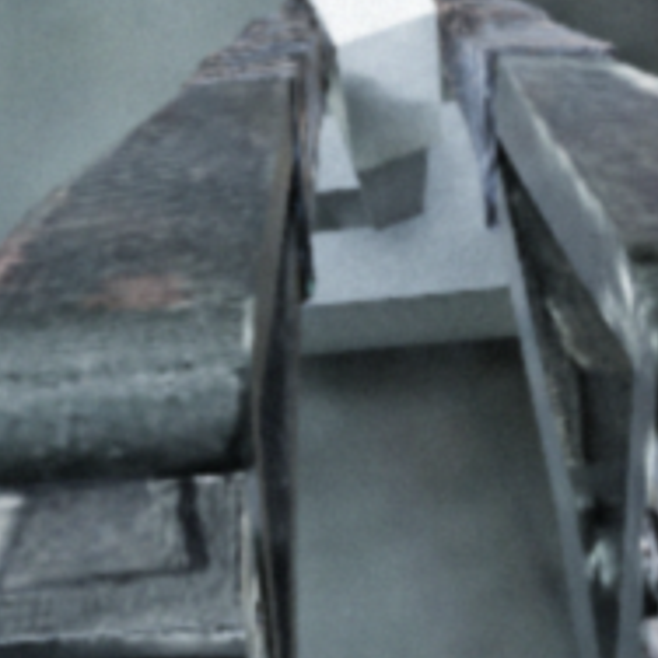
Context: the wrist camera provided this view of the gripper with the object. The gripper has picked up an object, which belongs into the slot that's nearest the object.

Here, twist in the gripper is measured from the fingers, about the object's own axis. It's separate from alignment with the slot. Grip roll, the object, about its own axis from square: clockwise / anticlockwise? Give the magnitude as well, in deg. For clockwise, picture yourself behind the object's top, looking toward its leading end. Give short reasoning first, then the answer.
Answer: Across its leading end, its midline runs from (370, 222) to (420, 202)
Square in the fingers, that would run from (369, 214) to (422, 210)
So it's rolled about 16° anticlockwise
Final answer: anticlockwise, 16°
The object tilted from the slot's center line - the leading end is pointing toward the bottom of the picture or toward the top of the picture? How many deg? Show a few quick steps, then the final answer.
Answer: Leading end at (395, 212)
50 mm back along its center line: (376, 55)
If it were straight, that would be at (327, 111)
The difference has a component of 55.2 px toward the top of the picture
At about 7.52 px/mm, that's 55.2 / 7.52 = 7.3 mm
Its top leans asin(7.3 / 50) = 8° that way, so its leading end points toward the bottom of the picture
Final answer: down, 8°
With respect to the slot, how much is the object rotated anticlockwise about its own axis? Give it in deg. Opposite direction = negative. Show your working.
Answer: Across its leading end, its midline runs from (370, 222) to (420, 202)
Matched to the slot, that would run from (368, 214) to (422, 210)
So it's rolled about 18° anticlockwise
Final answer: 18
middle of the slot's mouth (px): (349, 208)
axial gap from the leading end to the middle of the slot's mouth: 2.1 mm
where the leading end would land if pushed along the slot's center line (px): (398, 215)
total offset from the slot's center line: 8.2 mm
